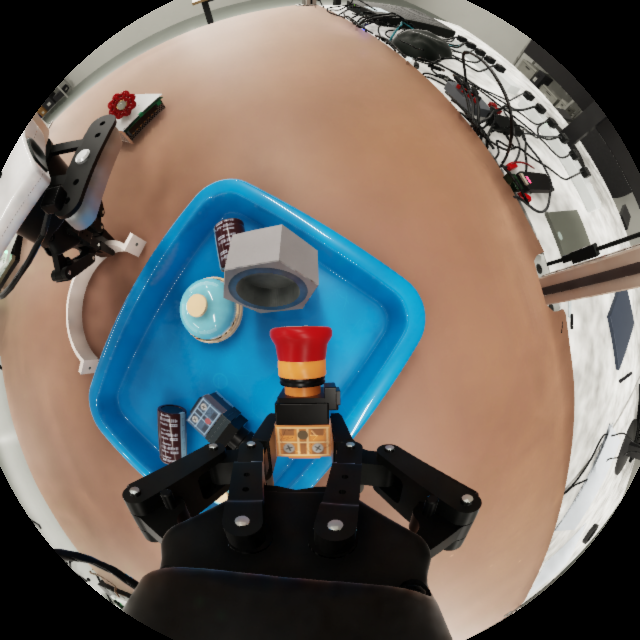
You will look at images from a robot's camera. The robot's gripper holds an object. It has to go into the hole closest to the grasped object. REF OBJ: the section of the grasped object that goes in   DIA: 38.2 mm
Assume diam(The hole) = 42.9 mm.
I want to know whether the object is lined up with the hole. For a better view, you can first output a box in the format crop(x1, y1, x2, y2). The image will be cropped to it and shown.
crop(170, 240, 450, 520)
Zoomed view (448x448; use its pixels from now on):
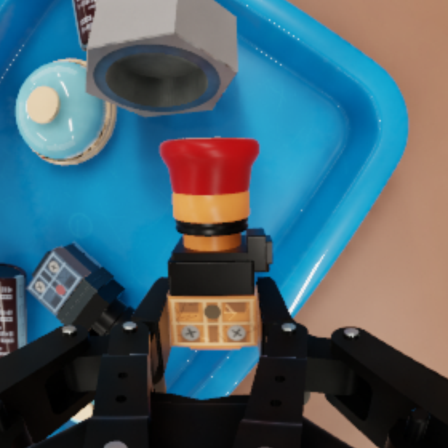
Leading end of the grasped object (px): (209, 137)
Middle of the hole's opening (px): (156, 82)
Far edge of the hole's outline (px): (158, 106)
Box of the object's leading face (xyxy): [161, 136, 257, 139]
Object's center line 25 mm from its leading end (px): (211, 202)
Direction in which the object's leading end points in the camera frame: [-0.02, -1.00, 0.05]
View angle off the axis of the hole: 58.9°
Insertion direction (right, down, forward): [-0.03, -0.91, 0.42]
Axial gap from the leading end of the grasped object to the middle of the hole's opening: 25.0 mm
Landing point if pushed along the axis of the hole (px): (209, 81)
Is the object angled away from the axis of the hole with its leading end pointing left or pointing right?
Left
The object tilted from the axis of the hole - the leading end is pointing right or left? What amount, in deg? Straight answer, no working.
3.0° left
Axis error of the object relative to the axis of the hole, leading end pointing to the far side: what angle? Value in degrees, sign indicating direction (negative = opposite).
-21.8
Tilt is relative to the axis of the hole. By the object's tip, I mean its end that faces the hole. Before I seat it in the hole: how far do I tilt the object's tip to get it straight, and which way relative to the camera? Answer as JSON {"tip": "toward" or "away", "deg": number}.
{"tip": "away", "deg": 21.8}
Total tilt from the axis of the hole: 22.0°
